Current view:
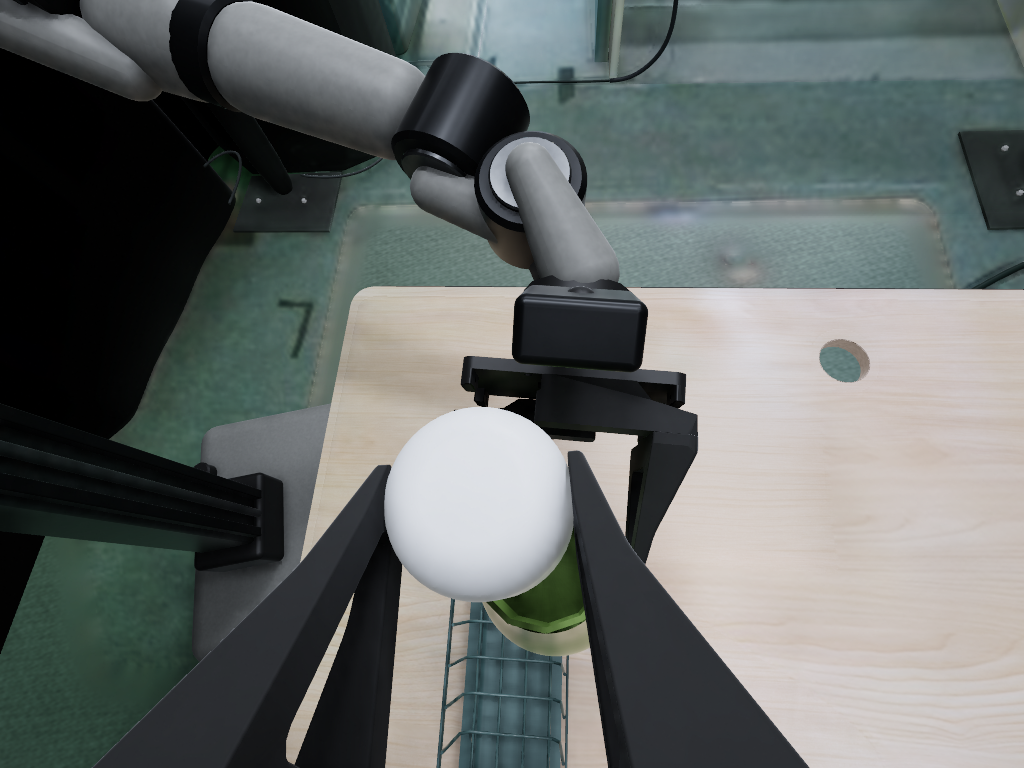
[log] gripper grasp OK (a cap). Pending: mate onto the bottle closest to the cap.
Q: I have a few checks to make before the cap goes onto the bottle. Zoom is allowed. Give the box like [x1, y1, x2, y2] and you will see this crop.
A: [340, 310, 790, 760]
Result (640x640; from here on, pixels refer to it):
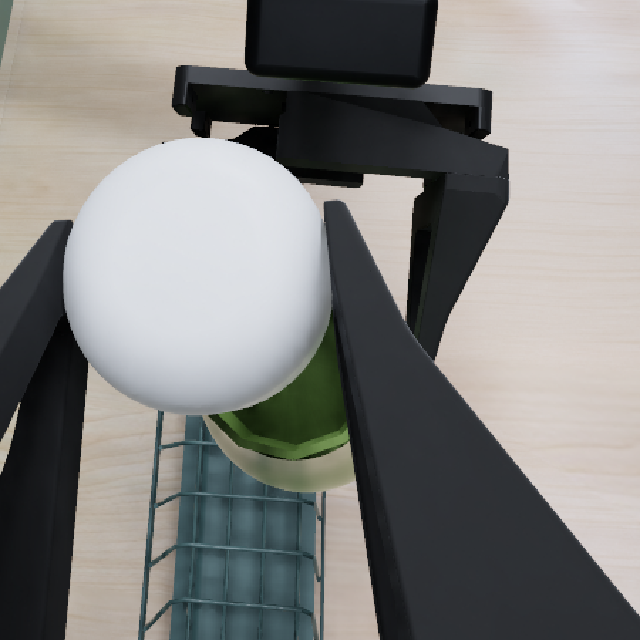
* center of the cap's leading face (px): (214, 285)
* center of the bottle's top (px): (286, 346)
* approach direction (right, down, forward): [0.09, 0.36, 0.93]
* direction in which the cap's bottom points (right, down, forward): [0.09, 0.35, 0.93]
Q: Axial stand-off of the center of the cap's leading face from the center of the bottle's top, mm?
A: Unclear from nearly end-on: about 0 to 11 mm. A look from the side would settle it.
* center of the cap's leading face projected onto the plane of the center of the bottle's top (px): (217, 288)
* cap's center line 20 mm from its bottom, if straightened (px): (198, 267)
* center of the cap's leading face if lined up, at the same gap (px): (285, 345)
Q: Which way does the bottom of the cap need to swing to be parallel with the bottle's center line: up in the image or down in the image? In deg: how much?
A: 1 deg down
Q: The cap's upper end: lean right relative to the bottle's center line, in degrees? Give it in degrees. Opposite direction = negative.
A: 0
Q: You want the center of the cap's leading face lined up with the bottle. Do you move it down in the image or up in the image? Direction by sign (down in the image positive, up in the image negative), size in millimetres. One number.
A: 10.6
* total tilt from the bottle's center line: 1 deg
